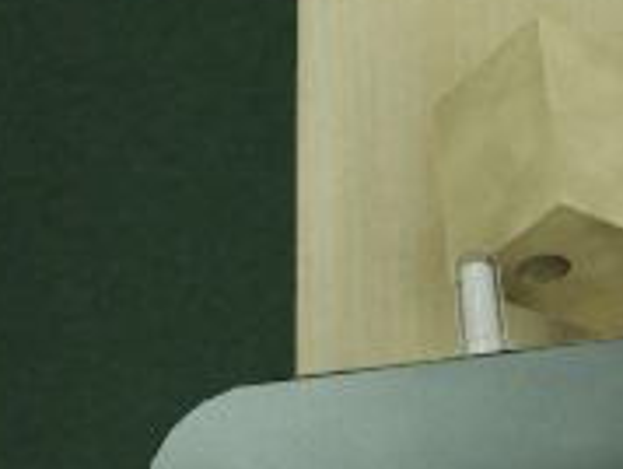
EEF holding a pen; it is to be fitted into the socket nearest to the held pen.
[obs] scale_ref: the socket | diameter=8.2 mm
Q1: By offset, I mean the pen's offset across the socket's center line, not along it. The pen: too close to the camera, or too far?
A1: Too close

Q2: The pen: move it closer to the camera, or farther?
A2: Farther

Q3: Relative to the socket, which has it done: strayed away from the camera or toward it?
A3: toward

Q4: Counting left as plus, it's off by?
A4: 10 mm

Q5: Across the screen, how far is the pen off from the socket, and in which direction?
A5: 10 mm to the left

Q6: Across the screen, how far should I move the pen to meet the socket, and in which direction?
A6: 10 mm to the right
